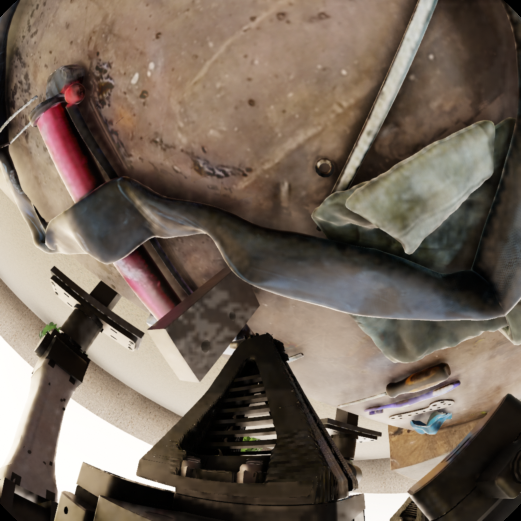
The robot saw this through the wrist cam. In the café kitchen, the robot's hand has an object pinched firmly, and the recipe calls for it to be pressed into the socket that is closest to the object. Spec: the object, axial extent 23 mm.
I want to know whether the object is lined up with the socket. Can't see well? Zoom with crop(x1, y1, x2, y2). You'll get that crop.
crop(160, 300, 260, 400)
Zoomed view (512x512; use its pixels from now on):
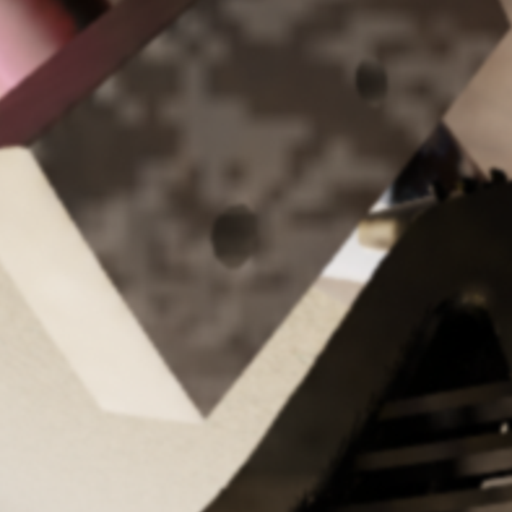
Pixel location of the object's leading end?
(366, 231)
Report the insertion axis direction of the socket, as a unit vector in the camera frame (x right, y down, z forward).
[-0.83, 0.24, 0.50]
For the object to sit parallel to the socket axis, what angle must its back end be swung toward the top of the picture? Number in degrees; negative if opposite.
-1
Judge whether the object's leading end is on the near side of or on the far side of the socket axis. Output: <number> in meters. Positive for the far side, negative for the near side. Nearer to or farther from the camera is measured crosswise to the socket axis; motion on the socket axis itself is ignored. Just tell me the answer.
-0.0035
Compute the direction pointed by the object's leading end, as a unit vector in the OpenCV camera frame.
[-0.83, 0.26, 0.49]
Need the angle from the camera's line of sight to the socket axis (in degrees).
44
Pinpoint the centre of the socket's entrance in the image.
(236, 235)
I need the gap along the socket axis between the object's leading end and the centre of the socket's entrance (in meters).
0.0229
